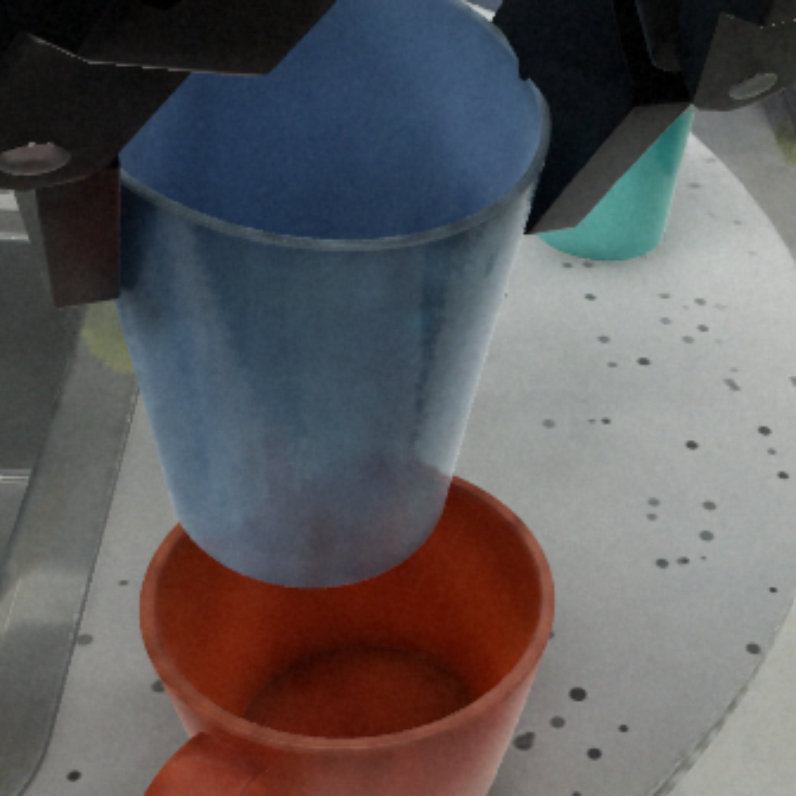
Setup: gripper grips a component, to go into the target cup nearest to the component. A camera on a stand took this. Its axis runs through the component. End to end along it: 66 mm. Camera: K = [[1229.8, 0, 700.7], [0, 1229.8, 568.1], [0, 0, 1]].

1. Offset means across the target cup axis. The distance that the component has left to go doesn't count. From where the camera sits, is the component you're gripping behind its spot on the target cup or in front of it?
Behind
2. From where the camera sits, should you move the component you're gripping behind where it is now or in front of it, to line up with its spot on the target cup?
In front
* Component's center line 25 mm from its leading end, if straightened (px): [301, 338]
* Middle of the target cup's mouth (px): [355, 586]
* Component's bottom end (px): [311, 482]
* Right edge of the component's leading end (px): [446, 481]
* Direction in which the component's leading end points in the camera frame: [-0.25, 0.57, 0.78]
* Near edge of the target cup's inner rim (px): [365, 736]
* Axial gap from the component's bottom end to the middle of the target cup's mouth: 12 mm
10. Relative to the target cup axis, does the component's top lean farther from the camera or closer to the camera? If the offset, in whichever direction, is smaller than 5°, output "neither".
Closer
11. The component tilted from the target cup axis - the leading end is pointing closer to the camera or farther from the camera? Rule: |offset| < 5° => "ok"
Farther
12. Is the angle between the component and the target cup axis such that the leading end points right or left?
Left
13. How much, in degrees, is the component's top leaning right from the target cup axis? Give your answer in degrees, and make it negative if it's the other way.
2.8
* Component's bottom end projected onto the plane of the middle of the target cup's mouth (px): [315, 540]
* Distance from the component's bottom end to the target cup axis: 11 mm
